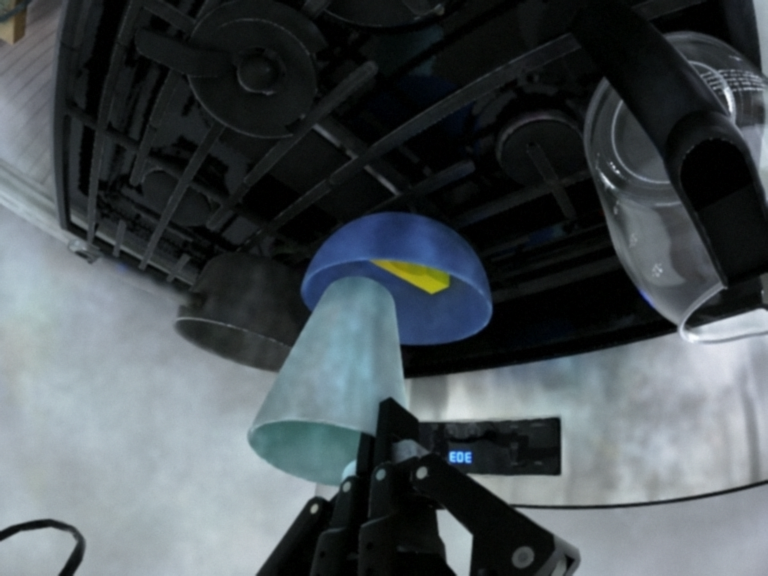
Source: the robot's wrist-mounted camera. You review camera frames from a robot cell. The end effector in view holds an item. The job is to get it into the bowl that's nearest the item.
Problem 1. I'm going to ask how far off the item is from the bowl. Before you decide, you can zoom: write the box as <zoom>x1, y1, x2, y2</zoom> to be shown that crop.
<zoom>100, 40, 560, 500</zoom>
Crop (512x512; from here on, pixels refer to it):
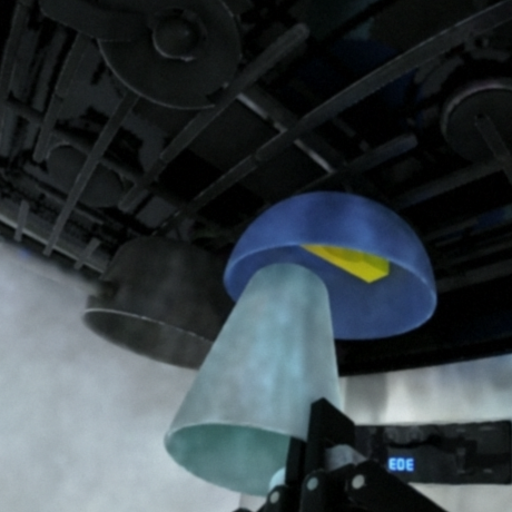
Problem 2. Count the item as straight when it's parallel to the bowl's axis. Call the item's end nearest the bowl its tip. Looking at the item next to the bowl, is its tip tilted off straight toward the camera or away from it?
Its tip is tilted off away from the camera.
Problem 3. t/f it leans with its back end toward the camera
true
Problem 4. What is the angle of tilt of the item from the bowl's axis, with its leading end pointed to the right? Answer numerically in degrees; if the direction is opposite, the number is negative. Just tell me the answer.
-1
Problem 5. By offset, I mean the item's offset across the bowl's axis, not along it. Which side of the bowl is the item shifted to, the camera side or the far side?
The camera side, 35.3 mm.
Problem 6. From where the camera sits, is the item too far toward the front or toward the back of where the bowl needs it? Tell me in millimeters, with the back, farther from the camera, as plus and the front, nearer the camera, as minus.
-35.3 mm
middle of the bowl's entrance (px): [328, 302]
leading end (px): [287, 293]
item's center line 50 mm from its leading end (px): [277, 348]
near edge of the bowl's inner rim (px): [342, 247]
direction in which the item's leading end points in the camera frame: [0.08, -0.61, 0.79]
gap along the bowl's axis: 13.8 mm
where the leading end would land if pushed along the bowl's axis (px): [291, 276]
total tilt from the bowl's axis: 24°
